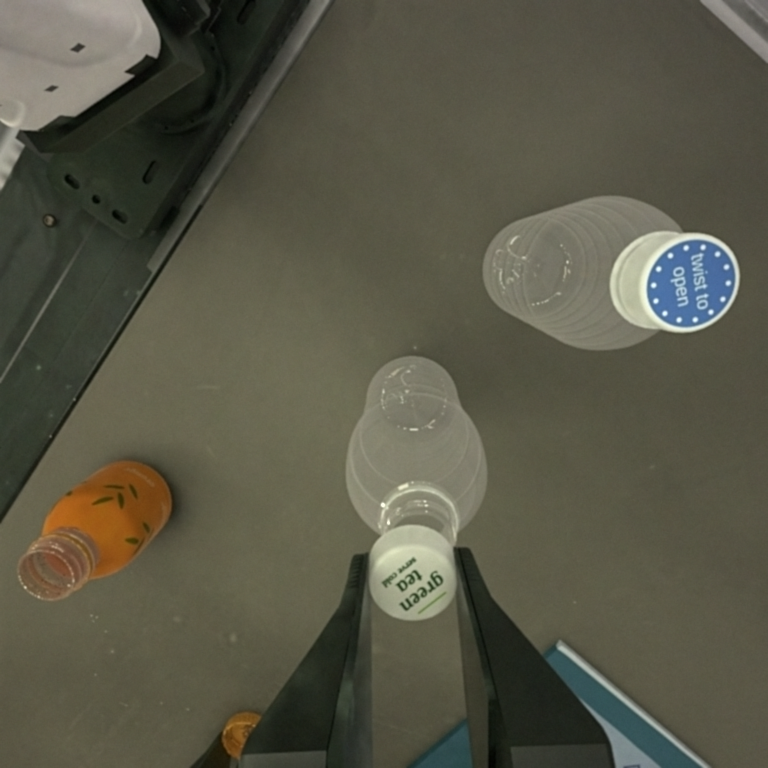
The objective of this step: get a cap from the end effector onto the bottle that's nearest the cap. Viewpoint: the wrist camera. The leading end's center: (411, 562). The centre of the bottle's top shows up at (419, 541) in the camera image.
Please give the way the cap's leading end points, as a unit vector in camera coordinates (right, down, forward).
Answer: [0.01, -0.28, 0.96]
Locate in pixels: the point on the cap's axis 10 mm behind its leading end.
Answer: (412, 580)
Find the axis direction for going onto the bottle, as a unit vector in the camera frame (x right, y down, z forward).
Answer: [0.04, -0.23, 0.97]
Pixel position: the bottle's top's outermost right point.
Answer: (454, 540)
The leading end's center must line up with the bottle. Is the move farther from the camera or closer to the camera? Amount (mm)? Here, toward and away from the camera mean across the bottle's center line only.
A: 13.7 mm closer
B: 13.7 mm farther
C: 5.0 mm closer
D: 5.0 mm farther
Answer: C
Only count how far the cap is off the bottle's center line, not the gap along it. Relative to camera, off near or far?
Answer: Far
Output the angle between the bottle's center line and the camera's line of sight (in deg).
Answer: 30.0°
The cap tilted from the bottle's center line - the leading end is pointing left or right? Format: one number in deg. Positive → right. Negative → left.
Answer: -1.1
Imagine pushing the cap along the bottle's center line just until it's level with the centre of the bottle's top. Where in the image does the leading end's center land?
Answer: (411, 554)
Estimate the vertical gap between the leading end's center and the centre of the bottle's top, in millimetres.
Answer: 5.3 mm
